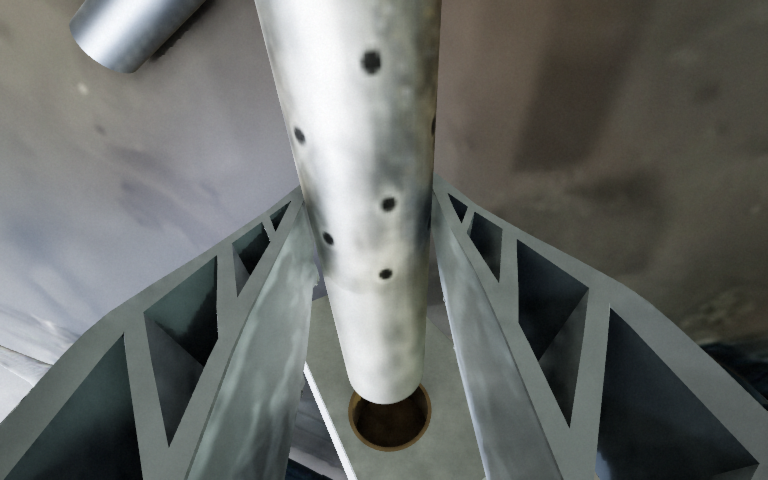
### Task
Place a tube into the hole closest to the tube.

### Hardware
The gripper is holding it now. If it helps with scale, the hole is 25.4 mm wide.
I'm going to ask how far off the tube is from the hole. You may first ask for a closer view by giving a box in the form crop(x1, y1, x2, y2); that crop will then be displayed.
crop(200, 80, 600, 480)
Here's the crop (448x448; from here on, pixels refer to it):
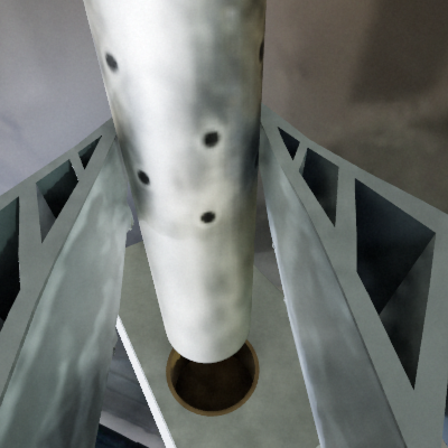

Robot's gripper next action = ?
Swing the tube's rear end 8° to the far side, pivoting on its leading end. Then push it straight in.

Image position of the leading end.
(207, 319)

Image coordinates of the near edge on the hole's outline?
(216, 411)

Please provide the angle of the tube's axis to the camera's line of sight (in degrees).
29°

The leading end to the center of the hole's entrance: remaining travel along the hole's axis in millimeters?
20.9 mm

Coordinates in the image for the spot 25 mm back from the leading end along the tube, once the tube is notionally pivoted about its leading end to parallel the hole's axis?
(201, 250)

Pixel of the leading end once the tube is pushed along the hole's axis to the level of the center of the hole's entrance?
(212, 365)
